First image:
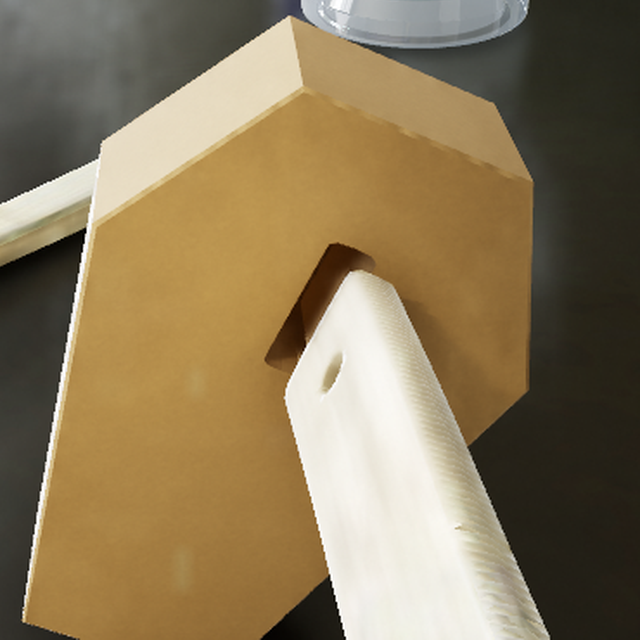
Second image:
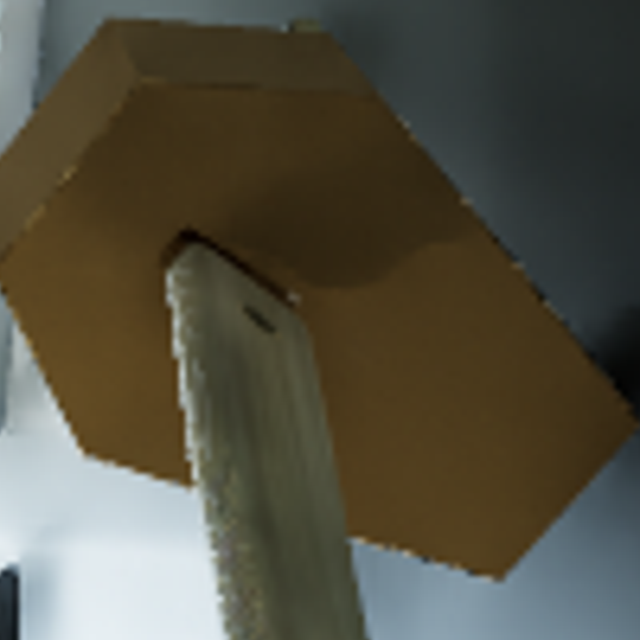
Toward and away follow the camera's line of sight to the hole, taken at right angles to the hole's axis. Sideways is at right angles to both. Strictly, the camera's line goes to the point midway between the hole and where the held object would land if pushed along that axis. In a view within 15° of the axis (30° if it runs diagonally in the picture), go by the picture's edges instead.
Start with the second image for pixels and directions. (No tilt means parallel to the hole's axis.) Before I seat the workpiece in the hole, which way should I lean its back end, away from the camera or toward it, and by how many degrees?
Away from the camera, by 8 degrees.
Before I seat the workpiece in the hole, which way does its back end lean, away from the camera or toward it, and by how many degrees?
Toward the camera, by 8 degrees.
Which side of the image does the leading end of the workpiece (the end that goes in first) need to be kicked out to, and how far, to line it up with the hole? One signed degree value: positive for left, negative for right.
8°
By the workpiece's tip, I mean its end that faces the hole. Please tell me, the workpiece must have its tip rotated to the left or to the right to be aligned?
To the left.
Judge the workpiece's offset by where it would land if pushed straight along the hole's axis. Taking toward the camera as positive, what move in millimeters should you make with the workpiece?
-2.0 mm
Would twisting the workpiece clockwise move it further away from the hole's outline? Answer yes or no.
Yes
